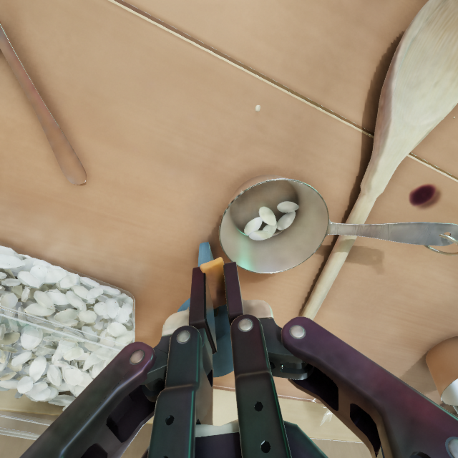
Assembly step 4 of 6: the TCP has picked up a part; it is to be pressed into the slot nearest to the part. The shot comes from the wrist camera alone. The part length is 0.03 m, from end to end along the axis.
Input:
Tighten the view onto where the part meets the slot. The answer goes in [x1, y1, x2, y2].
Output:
[150, 240, 260, 350]
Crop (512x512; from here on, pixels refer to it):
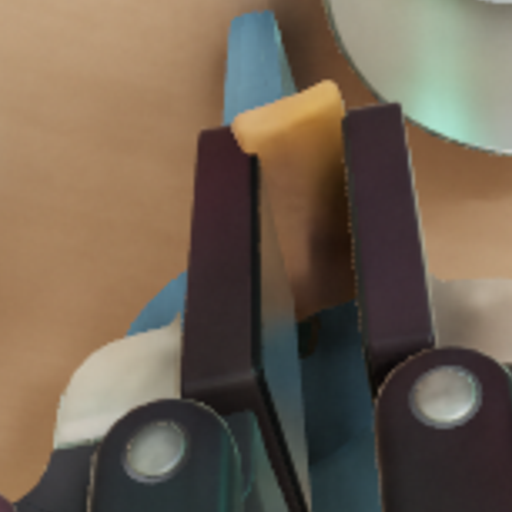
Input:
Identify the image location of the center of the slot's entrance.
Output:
[259, 349]
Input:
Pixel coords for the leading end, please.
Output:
[328, 304]
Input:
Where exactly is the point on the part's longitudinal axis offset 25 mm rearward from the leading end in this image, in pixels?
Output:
[294, 137]
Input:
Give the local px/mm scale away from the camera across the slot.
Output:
6.3
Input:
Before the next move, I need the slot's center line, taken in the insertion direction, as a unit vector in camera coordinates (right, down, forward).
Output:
[0.20, 0.82, 0.53]
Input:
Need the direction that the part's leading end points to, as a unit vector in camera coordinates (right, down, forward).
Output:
[0.13, 0.87, 0.48]
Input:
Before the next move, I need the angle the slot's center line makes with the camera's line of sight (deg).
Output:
43°
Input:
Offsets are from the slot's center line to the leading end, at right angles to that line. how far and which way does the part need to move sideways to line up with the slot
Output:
9.5 mm left
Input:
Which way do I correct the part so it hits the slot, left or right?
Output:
left
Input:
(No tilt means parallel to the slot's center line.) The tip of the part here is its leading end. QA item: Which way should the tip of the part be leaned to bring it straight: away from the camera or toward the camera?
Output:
The tip should be leaned 3° away from the camera.
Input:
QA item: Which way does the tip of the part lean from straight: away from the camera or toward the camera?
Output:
The tip leans 3° toward the camera.
